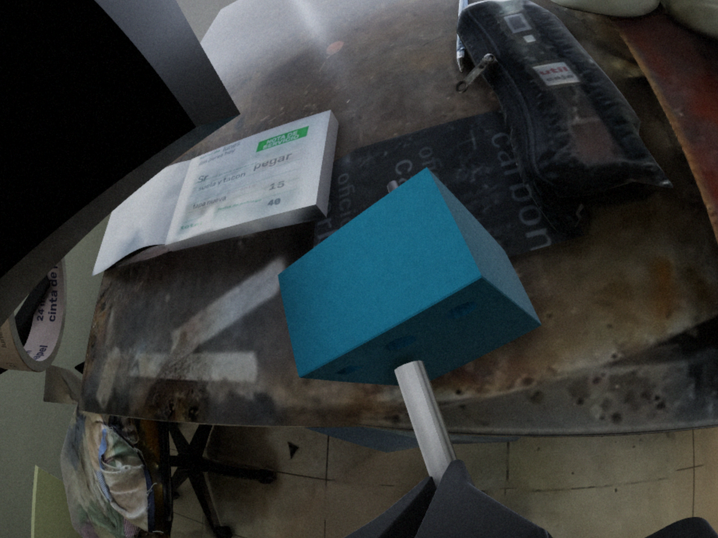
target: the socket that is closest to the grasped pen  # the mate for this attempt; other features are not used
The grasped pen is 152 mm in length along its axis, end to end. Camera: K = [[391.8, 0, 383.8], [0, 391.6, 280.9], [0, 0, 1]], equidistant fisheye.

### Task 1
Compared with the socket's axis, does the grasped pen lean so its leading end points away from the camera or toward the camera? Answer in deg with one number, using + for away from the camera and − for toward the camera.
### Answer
-1
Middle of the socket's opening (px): (400, 343)
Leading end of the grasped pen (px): (408, 366)
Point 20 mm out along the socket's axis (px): (420, 400)
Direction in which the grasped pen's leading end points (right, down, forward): [-0.29, -0.84, 0.45]
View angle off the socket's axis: 72 degrees
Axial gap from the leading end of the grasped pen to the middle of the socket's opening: 7.6 mm
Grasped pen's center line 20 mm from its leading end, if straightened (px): (428, 423)
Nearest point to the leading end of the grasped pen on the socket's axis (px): (408, 364)
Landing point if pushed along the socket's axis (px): (401, 345)
